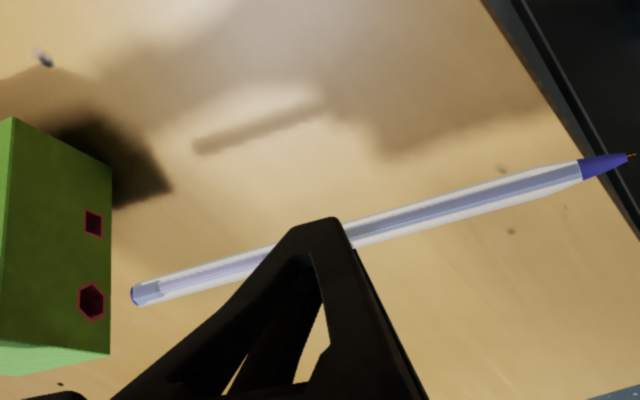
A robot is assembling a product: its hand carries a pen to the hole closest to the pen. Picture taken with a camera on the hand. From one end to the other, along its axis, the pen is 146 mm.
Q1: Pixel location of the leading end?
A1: (136, 296)

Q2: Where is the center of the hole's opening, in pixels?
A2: (91, 301)

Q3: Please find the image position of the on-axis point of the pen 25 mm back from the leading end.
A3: (203, 277)

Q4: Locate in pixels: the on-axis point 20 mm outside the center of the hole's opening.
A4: (141, 288)

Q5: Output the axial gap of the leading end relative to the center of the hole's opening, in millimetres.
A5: 18.7

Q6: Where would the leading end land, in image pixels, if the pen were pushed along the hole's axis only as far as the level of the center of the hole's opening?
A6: (89, 309)

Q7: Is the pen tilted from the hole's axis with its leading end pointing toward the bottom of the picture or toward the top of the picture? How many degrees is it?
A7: 1.0° down

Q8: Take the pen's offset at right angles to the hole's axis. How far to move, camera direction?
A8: 1.7 mm away from the camera.

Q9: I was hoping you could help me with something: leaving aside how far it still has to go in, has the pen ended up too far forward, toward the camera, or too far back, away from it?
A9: forward
